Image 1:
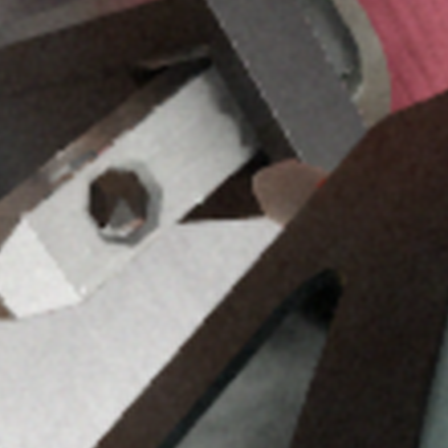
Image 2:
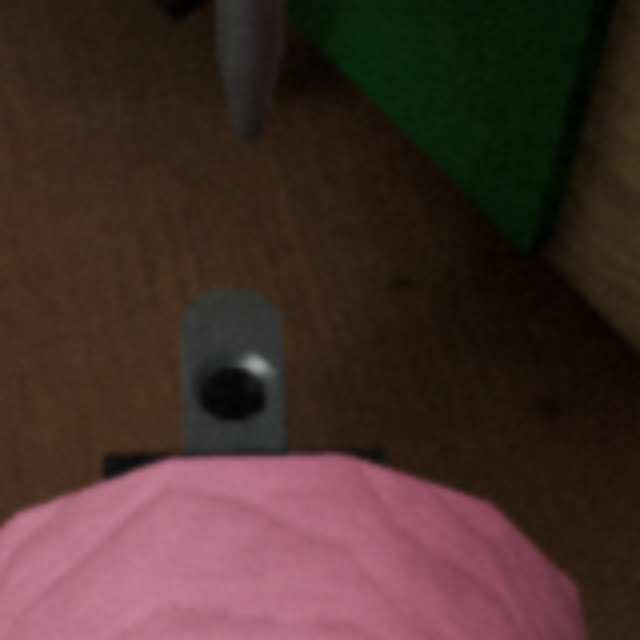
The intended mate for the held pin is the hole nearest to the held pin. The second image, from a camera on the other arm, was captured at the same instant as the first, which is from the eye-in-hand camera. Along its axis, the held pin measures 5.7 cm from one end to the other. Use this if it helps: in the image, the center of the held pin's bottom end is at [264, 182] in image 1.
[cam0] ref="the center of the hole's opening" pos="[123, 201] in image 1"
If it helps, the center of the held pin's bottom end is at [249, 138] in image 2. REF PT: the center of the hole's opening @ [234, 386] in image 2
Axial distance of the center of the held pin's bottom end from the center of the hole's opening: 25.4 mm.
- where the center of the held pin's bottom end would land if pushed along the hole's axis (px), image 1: [120, 197]
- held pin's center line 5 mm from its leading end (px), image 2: [249, 66]
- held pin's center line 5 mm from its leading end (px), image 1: [285, 191]

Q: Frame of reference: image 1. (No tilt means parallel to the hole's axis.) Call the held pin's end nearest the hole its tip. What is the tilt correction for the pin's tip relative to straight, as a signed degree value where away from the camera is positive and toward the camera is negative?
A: -15°

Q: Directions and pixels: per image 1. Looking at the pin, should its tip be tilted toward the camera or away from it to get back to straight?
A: toward

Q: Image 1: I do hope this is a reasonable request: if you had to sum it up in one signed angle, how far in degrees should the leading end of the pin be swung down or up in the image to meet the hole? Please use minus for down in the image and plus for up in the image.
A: -10°

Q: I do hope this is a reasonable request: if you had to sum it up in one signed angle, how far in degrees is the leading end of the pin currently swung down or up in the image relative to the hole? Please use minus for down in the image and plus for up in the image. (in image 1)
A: +10°

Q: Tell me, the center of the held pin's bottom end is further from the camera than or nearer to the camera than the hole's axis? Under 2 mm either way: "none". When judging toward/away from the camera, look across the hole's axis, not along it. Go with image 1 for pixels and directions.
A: none

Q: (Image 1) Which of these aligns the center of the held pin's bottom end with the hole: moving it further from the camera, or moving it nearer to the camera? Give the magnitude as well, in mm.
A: 0.3 mm further
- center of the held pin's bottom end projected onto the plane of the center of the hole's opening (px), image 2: [238, 386]

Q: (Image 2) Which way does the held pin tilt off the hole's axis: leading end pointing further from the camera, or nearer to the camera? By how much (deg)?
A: 18° nearer

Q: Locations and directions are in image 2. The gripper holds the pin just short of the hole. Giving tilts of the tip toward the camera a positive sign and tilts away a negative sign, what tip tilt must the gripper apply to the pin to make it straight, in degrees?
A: -18°
